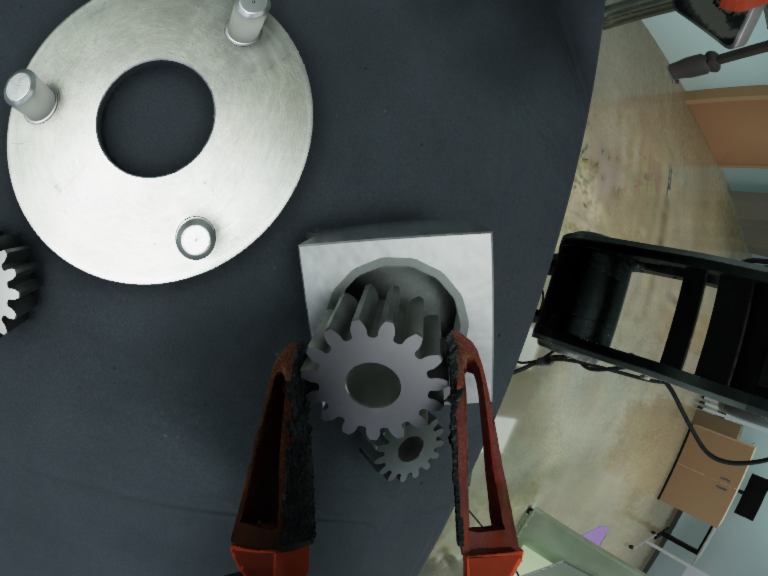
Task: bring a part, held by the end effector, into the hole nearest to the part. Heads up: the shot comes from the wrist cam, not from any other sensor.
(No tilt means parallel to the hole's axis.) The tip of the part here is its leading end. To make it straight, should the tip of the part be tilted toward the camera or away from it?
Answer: The tip should be tilted 6.5° away from the camera.

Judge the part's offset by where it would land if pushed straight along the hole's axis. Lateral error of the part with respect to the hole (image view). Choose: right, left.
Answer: Left

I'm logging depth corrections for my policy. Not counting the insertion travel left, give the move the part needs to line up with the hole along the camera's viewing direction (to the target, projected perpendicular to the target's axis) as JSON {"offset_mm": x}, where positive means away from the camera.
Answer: {"offset_mm": -4}

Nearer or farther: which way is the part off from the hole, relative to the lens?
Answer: Farther
